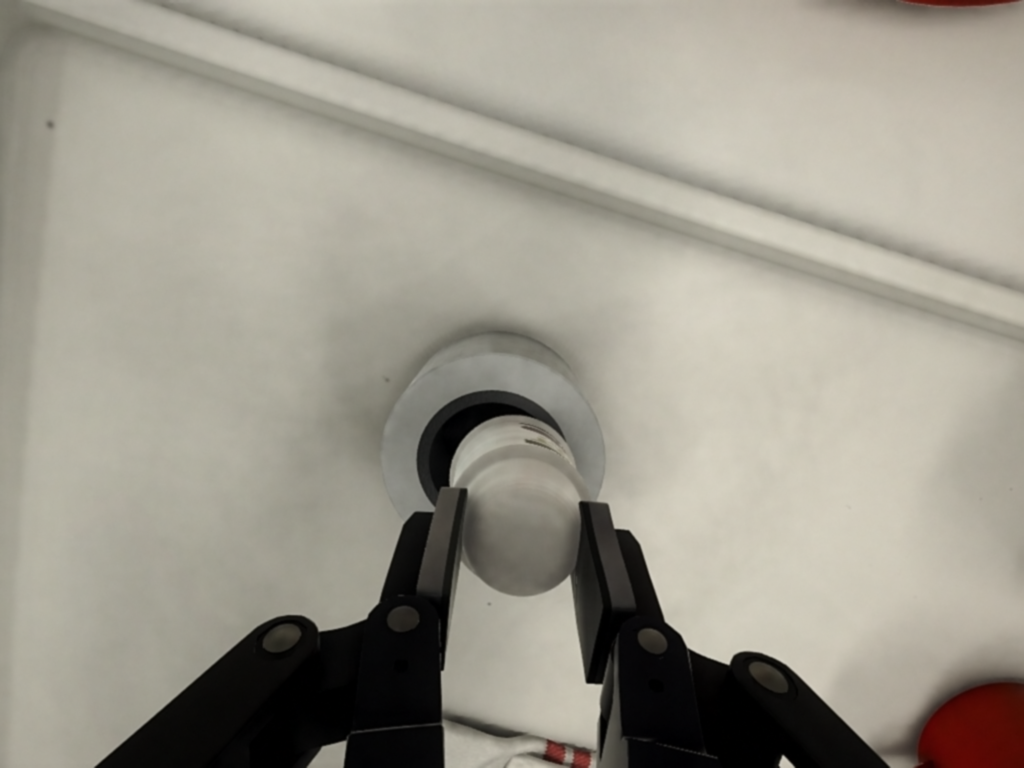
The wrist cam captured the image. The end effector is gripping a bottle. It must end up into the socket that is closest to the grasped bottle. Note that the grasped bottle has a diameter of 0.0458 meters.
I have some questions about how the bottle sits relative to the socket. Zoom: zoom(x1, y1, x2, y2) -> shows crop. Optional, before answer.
zoom(390, 320, 740, 670)
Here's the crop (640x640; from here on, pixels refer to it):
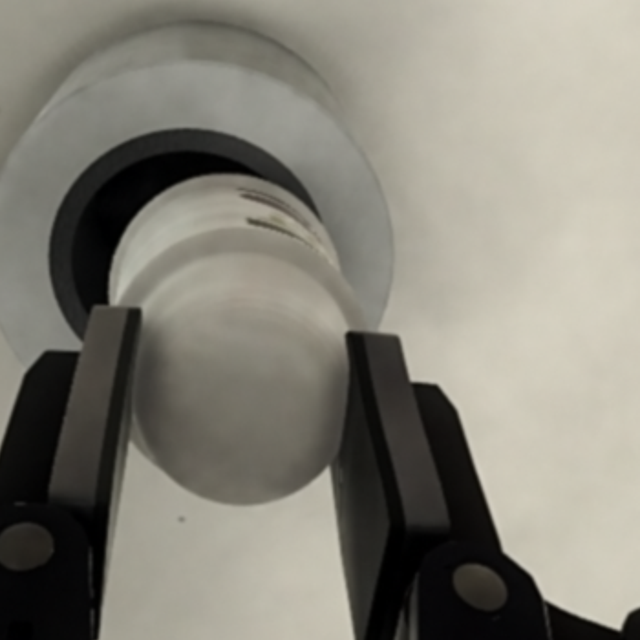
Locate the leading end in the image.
(225, 288)
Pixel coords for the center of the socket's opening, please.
(188, 263)
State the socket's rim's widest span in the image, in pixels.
234
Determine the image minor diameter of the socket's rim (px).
217
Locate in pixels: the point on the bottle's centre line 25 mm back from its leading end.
(231, 319)
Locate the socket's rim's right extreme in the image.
(305, 268)
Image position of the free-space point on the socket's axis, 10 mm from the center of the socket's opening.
(186, 283)
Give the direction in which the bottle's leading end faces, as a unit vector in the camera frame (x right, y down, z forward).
[-0.04, -0.04, 1.00]
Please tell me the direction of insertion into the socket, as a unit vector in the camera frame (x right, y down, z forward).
[0.00, -0.25, 0.97]
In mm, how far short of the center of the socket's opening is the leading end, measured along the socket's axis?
5.0 mm
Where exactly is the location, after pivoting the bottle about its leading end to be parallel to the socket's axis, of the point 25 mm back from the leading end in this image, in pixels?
(225, 348)
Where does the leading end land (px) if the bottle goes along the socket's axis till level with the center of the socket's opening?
(225, 278)
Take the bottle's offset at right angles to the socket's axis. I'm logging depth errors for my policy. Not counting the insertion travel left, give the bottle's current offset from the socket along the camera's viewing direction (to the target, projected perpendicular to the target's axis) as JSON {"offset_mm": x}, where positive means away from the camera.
{"offset_mm": 2.9}
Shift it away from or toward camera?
Toward
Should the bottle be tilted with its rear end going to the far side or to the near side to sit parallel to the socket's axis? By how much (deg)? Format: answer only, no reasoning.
12° to the far side
